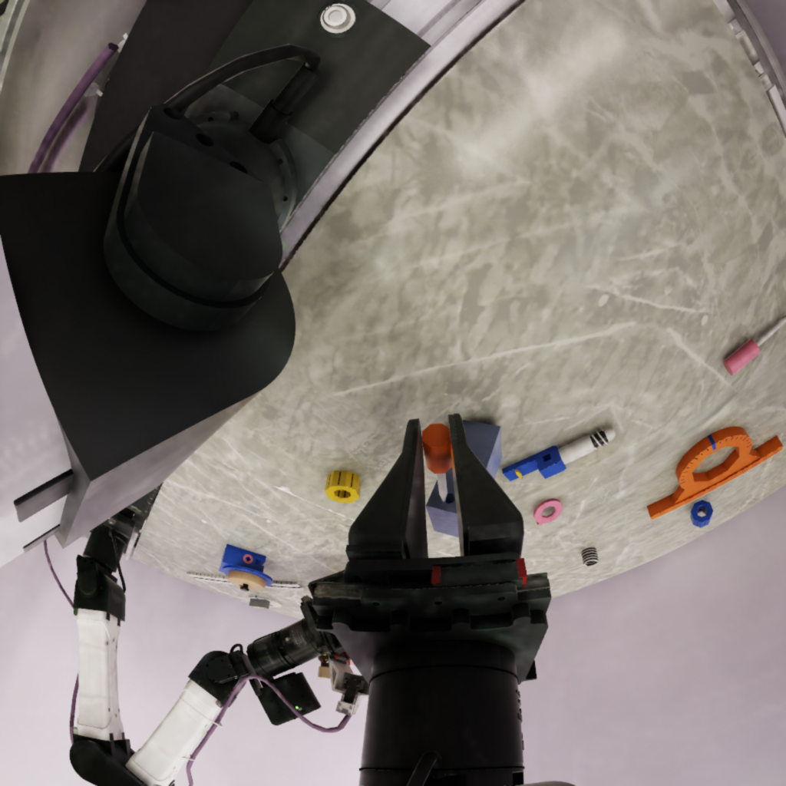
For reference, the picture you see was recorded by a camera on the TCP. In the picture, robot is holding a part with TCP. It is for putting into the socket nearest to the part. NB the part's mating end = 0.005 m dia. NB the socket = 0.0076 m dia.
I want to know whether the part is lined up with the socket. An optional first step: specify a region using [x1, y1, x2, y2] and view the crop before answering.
[400, 430, 500, 530]
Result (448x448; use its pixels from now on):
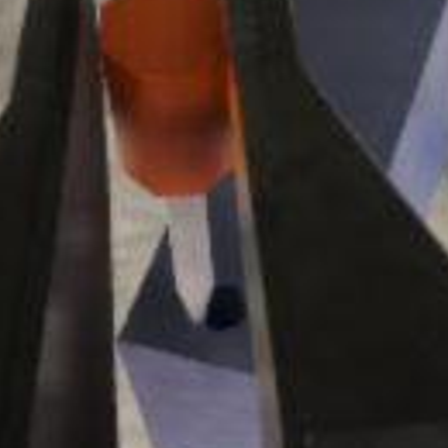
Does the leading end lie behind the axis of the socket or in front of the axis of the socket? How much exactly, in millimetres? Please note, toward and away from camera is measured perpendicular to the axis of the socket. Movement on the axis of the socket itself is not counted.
In front, 2 mm
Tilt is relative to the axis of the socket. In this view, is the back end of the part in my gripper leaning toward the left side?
No
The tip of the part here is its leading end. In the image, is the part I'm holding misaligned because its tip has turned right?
No
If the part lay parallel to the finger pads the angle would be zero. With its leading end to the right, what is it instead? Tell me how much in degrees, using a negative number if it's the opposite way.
0
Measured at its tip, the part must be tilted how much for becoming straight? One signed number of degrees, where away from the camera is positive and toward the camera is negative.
-5°
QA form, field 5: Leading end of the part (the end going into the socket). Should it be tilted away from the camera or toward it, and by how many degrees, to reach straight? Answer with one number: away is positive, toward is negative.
-5°
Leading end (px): (198, 316)
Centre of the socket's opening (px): (222, 307)
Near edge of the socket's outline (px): (227, 329)
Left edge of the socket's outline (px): (196, 314)
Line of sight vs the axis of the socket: 30°
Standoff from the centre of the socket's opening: 3 mm
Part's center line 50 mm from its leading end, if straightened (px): (144, 114)
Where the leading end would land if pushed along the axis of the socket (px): (201, 328)
